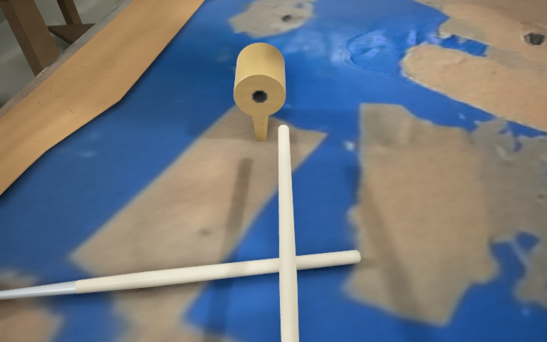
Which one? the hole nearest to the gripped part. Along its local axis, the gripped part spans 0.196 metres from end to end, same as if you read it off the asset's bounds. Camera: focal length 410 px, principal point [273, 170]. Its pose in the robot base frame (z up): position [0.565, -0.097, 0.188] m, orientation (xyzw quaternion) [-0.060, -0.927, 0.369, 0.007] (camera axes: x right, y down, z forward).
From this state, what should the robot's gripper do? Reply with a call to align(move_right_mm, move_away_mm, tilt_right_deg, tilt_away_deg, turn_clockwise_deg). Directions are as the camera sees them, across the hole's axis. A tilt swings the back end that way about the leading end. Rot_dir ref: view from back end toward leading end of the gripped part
align(-14.1, -8.7, 0, 6, 0)
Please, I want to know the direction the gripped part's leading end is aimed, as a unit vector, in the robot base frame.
[-0.11, -0.99, -0.10]
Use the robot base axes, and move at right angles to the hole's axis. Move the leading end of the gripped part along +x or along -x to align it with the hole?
+x
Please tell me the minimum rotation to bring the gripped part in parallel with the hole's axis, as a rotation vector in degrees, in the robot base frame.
[-6, 1, 0]
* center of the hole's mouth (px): [259, 96]
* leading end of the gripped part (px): [283, 128]
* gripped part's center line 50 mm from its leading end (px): [285, 187]
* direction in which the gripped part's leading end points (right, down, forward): [0.00, -0.66, 0.75]
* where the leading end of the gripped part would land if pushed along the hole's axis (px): [282, 108]
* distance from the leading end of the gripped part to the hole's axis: 16.6 mm
